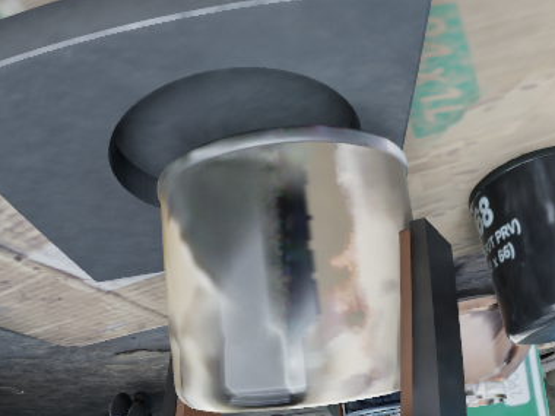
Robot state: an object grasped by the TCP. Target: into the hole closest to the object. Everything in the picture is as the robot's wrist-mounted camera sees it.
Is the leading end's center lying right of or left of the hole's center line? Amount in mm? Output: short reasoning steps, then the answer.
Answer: Leading end at (282, 174), hole at (236, 156)
Gap along the axis ≈ 9.6 mm
Pushed straight in, it lands at (278, 146)
Its miss has a component of 42.8 px right
Scale that way ≈ 3.52 px/mm
Offset = 42.8 / 3.52 = 12.2 mm
=> right, 12.2 mm
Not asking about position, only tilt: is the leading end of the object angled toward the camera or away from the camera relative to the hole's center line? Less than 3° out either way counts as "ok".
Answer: toward
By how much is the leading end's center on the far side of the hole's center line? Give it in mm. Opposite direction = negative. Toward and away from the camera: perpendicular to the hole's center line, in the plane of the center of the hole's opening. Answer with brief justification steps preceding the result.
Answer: Leading end at (282, 174), hole at (236, 156)
Gap along the axis ≈ 9.6 mm
Pushed straight in, it lands at (278, 146)
Its miss has a component of 4.9 px toward the camera
Scale that way ≈ 2.01 px/mm
Offset = 4.9 / 2.01 = 2.4 mm
=> -2.4
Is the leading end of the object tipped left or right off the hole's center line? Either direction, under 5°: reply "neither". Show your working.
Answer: Leading end at (282, 174)
50 mm back along its center line: (302, 358)
If it were straight, that would be at (308, 353)
The difference has a component of 5.4 px left
At about 4.04 px/mm, that's 5.4 / 4.04 = 1.3 mm
Its rear end leans asin(1.3 / 50) = 1° that way, so its leading end points right
=> neither
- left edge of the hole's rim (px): (114, 174)
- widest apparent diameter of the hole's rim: 254 px
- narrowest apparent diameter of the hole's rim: 148 px
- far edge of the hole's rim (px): (247, 215)
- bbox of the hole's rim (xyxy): [108, 67, 361, 217]
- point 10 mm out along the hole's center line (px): (238, 185)
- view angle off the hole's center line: 55°
